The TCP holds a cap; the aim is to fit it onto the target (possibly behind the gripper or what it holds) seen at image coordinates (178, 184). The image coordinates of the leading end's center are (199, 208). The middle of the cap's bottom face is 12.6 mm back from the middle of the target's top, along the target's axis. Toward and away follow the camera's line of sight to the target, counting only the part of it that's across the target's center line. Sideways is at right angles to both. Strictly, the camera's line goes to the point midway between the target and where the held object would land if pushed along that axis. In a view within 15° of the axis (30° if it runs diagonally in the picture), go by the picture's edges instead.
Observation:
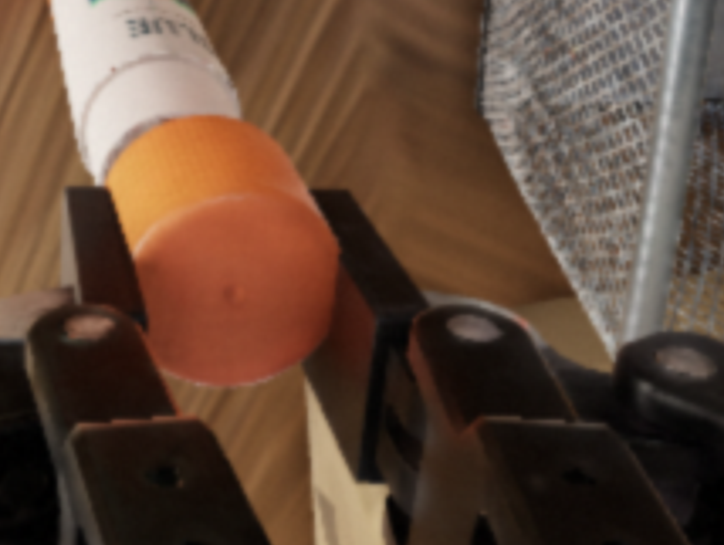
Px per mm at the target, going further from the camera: 5.9
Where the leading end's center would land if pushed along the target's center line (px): (184, 167)
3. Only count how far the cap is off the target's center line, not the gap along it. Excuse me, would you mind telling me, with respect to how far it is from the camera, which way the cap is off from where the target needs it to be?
Too near the camera
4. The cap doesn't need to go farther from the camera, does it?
Yes, it does.
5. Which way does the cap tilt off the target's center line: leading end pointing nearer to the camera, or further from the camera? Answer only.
Further
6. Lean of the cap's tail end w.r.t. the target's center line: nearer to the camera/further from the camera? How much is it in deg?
Nearer, 3°
